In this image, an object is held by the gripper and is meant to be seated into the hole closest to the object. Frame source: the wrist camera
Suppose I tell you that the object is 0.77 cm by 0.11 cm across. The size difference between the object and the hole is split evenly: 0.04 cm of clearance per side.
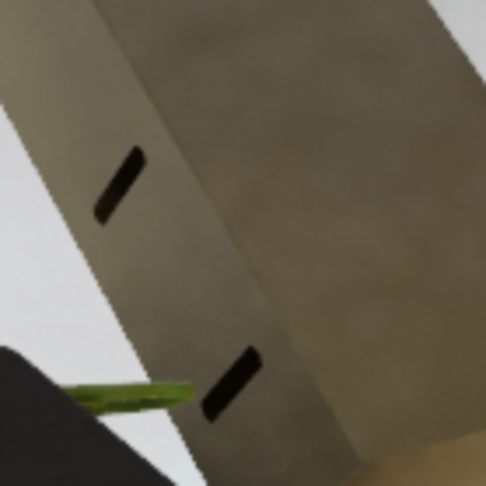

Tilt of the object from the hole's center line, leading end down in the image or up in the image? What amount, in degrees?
7.5 deg down
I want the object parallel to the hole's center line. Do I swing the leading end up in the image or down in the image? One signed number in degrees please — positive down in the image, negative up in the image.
-7.5
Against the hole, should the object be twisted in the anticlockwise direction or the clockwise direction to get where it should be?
anticlockwise
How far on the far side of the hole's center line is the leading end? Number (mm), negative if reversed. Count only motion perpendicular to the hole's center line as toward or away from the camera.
-0.2
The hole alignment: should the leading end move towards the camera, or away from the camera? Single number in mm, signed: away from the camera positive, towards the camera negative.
0.2
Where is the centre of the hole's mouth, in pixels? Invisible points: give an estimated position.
(230, 384)
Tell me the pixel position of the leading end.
(187, 395)
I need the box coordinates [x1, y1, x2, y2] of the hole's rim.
[200, 345, 262, 421]
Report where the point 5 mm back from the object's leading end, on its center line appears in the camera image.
(128, 398)
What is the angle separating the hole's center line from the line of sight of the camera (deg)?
50.1
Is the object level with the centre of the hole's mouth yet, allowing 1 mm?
no
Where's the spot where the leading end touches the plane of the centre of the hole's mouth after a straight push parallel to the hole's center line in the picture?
(232, 385)
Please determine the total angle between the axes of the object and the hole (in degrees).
8.0
